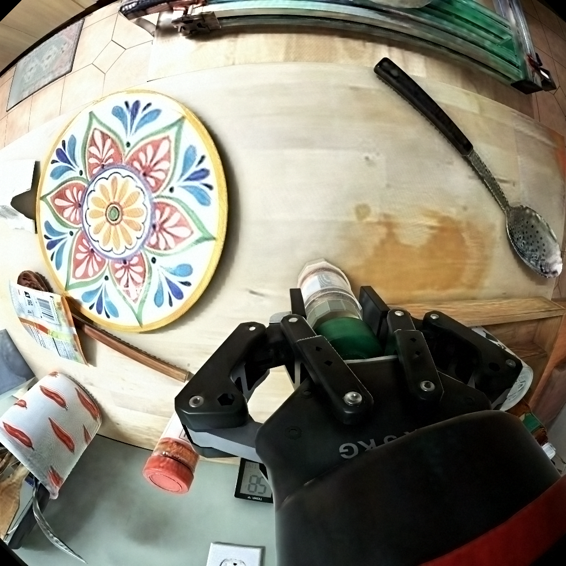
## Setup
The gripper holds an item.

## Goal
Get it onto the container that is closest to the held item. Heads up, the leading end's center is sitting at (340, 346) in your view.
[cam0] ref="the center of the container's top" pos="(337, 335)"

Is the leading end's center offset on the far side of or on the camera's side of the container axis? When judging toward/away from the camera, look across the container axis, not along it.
Far side
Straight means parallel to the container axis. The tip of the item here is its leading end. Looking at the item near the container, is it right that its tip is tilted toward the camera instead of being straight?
Yes
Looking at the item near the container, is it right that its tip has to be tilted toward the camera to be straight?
No
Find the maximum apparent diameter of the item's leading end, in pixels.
72 px
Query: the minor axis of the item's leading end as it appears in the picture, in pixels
53 px
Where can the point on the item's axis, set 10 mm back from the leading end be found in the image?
(343, 358)
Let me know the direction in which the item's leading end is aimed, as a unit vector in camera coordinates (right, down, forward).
[-0.01, -0.44, 0.90]
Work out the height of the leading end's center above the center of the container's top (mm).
9 mm
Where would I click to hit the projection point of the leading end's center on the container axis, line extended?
(339, 343)
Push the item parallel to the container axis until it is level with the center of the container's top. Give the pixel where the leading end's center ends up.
(338, 338)
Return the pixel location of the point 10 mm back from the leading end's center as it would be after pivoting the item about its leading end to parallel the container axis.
(343, 356)
